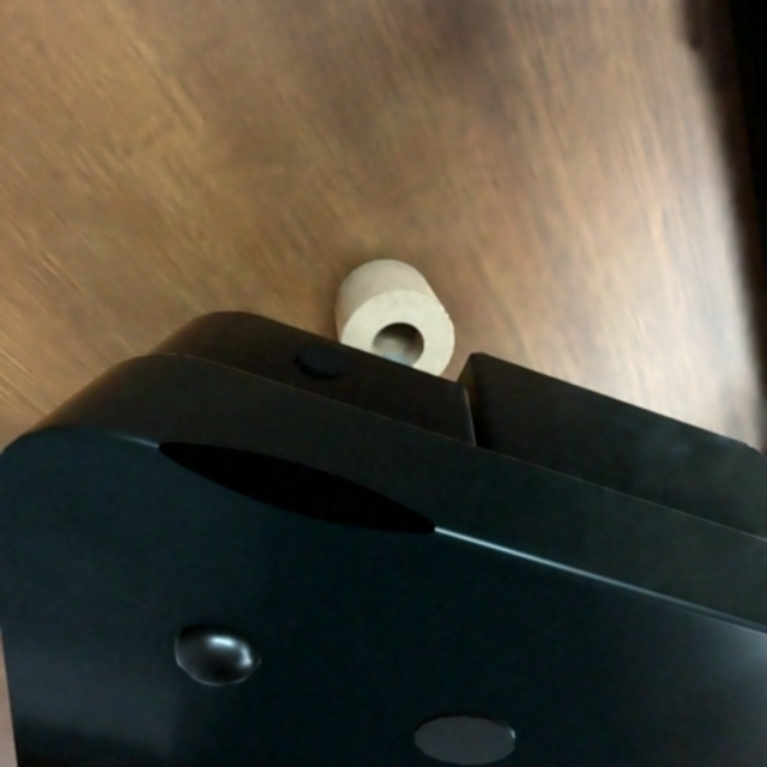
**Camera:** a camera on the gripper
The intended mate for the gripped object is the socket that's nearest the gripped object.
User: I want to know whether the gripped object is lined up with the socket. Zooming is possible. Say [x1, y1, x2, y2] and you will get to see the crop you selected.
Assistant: [310, 270, 470, 430]
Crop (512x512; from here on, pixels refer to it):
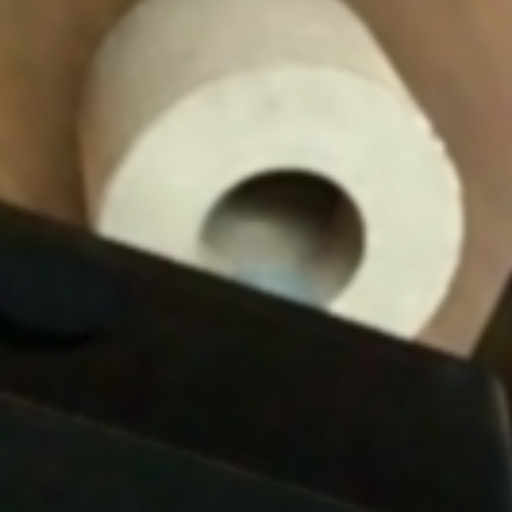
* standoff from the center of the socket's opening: 0.9 mm
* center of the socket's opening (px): [281, 246]
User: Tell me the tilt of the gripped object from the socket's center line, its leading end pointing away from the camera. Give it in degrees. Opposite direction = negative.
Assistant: -4
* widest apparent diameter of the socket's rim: 173 px
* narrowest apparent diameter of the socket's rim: 151 px
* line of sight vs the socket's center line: 28°
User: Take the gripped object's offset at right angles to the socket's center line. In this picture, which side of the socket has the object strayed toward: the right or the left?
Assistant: It has strayed toward the left.
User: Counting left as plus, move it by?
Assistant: -4.4 mm
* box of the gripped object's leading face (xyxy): [192, 262, 319, 374]
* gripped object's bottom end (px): [256, 319]
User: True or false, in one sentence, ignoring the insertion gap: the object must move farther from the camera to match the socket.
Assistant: False, it must not move farther from the camera.
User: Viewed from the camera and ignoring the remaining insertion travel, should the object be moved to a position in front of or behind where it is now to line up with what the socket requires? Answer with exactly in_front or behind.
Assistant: in_front
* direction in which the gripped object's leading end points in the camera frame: [-0.23, -0.53, 0.81]
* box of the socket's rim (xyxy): [195, 167, 367, 321]
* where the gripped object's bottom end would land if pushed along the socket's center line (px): [255, 315]
